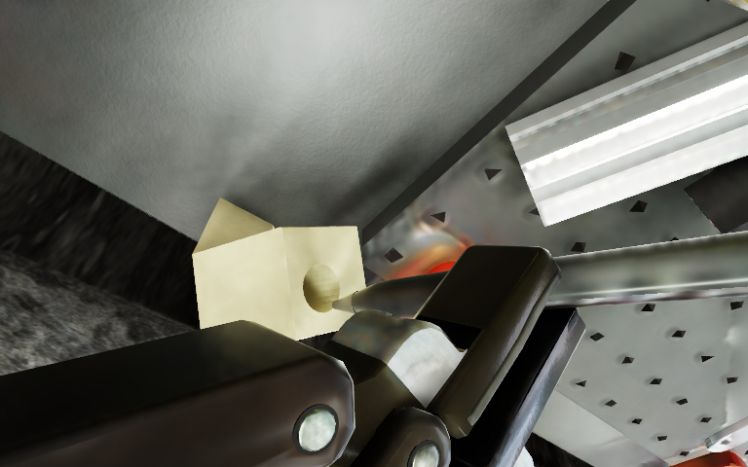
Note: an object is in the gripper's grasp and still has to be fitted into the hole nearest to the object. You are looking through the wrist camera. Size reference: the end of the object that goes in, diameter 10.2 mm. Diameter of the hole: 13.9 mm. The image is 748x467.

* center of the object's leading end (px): (334, 305)
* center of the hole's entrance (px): (322, 288)
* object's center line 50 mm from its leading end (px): (492, 289)
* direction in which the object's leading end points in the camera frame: [-0.73, 0.17, 0.66]
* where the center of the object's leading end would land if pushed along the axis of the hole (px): (329, 305)

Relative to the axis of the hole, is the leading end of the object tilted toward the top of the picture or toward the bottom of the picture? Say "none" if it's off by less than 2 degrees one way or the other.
none

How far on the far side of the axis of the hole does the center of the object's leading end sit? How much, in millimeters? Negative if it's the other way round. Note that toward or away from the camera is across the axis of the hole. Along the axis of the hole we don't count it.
2

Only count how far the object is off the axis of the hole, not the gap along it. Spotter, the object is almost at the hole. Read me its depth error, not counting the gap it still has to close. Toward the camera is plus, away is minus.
-2 mm

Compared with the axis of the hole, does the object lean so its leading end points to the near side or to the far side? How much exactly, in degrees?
0 degrees
